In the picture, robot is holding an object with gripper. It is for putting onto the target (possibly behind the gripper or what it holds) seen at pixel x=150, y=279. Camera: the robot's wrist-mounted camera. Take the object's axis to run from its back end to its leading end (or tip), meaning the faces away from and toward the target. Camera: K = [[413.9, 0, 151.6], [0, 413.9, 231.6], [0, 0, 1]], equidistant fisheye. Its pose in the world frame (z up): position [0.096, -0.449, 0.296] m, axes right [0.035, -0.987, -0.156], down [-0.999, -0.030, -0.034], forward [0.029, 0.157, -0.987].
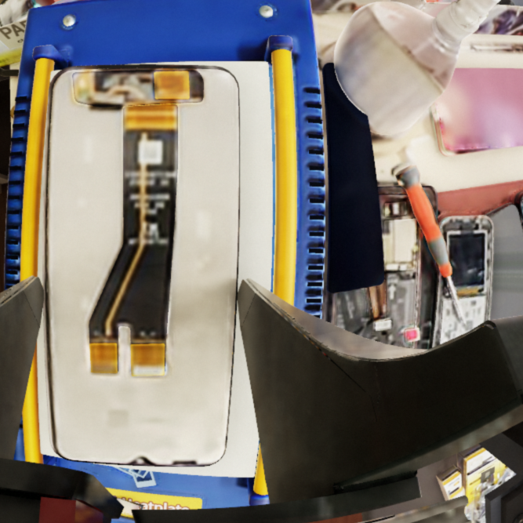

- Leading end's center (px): (139, 276)
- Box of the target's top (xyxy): [37, 57, 276, 489]
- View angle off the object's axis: 8°
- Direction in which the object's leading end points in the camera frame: [0.00, -0.02, 1.00]
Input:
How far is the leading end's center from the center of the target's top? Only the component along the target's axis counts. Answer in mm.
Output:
Can't tell exactly from nearly end-on: about 23 to 43 mm. A look from the side would settle it.
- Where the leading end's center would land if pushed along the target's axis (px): (153, 271)
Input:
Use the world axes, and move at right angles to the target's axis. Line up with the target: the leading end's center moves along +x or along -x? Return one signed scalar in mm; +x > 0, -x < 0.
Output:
-4
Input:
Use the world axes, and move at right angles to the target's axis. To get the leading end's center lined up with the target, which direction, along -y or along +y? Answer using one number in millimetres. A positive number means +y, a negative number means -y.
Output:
1
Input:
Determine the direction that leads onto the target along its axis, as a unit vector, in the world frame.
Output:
[0.00, 0.00, -1.00]
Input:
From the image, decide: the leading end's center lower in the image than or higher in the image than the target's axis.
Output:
Higher
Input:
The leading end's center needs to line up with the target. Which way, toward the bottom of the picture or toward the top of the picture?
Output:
Down
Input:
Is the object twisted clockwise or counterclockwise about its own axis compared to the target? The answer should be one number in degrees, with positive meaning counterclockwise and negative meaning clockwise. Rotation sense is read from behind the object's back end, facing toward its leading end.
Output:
1
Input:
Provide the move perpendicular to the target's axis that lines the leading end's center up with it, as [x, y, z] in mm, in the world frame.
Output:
[-4.0, 1.3, 0.0]
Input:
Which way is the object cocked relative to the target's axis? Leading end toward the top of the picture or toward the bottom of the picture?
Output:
Up
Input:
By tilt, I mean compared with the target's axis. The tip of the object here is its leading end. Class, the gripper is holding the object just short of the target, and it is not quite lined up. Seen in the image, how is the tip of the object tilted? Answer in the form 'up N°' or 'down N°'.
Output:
up 3°
